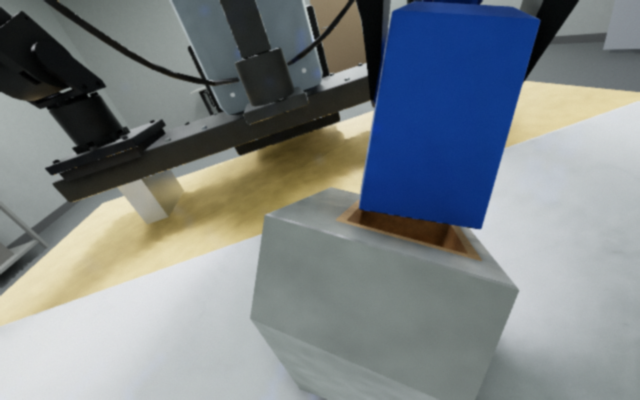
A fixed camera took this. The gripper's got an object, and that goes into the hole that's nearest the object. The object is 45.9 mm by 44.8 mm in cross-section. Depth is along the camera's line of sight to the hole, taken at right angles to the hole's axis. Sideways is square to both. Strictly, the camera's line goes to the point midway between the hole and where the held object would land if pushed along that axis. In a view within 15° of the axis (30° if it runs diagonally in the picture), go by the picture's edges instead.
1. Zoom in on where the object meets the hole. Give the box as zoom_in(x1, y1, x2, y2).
zoom_in(190, 0, 580, 390)
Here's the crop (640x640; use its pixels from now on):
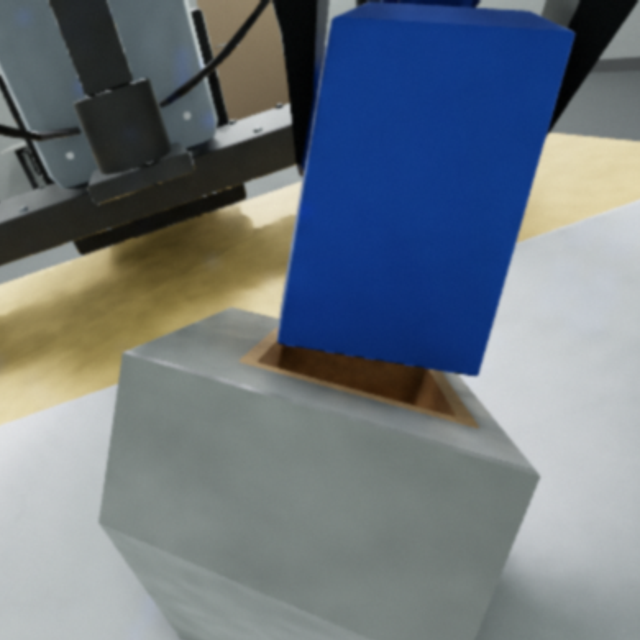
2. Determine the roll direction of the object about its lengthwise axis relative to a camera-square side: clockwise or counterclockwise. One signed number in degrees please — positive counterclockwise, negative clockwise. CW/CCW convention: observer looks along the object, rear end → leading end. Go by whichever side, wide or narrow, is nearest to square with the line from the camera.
11
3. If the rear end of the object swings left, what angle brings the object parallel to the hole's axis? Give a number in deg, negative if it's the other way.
-3
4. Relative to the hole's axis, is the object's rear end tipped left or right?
left
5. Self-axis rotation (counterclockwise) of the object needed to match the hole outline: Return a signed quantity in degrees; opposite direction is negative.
-9
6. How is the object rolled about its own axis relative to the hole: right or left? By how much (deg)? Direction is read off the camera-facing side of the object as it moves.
right, 9 degrees
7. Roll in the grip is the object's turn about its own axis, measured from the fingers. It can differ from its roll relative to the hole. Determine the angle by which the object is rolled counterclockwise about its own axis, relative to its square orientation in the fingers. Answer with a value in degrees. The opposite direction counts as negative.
9
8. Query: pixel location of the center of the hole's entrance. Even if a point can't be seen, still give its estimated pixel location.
(352, 364)
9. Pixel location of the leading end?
(359, 338)
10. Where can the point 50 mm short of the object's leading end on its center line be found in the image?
(399, 151)
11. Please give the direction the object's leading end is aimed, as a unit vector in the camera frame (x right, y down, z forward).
[-0.13, 0.97, 0.22]
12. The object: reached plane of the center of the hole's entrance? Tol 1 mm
no
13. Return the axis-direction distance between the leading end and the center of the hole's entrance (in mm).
8 mm
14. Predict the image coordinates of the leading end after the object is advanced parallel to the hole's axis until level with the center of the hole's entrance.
(352, 364)
